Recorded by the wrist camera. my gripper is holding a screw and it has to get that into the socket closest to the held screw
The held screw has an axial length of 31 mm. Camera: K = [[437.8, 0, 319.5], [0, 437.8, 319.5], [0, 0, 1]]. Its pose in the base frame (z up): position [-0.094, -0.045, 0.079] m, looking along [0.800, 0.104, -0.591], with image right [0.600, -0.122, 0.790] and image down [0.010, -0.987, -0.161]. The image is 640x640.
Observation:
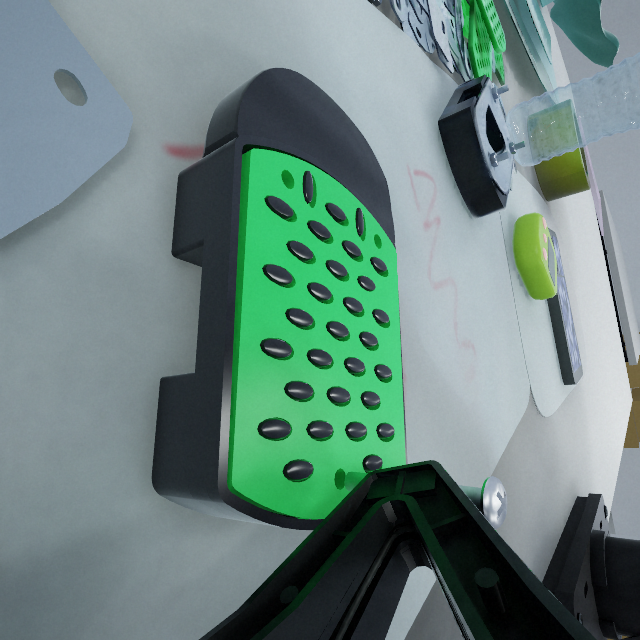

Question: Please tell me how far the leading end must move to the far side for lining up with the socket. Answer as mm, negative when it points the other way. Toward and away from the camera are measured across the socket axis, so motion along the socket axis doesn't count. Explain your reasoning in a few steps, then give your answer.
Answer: Leading end at [350, 481], socket at [340, 479]
Gap along the axis ≈ 4.0 mm
Pushed straight in, it lands at [334, 480]
Its miss has a component of 5.9 px to the near side
Scale that way ≈ 2.73 px/mm
Offset = 5.9 / 2.73 = 2.2 mm
So: 2.2
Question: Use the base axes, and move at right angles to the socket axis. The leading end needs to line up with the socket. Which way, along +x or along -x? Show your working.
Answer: Move toward the bottom of the picture ≈ -0.3 mm, along [-0.30, -0.95, 0.00]
Move to the far side ≈ 2.1 mm, along [0.95, -0.30, 0.00]
x: -0.3 × -0.3 + 2.1 × 0.95 = 2.1 mm
So: +x
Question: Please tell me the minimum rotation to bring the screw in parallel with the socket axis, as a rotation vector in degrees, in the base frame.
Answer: [-2, 6, 0]
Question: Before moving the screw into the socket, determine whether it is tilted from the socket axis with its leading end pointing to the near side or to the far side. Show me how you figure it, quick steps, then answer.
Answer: If it were straight, the screw would be seen about 56° from end-on
It's seen about 51° from end-on
Its rear end leans 56 - 51 = 5° to the near side, so its leading end points to the far side
So: far side
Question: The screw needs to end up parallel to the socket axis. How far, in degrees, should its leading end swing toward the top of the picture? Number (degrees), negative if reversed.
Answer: -3
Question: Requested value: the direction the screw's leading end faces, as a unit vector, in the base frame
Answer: [0.10, 0.03, -0.99]
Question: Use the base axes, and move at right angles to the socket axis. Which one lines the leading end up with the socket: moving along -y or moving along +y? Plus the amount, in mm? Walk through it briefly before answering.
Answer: Move toward the bottom of the picture ≈ -0.3 mm, along [-0.30, -0.95, 0.00]
Move to the far side ≈ 2.1 mm, along [0.95, -0.30, 0.00]
y: -0.3 × -0.95 + 2.1 × -0.3 = -0.3 mm
So: -y, 0.3 mm
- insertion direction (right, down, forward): [-0.79, 0.16, 0.59]
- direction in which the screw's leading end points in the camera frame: [-0.73, 0.13, 0.67]
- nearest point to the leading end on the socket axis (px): [356, 480]
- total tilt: 6 deg
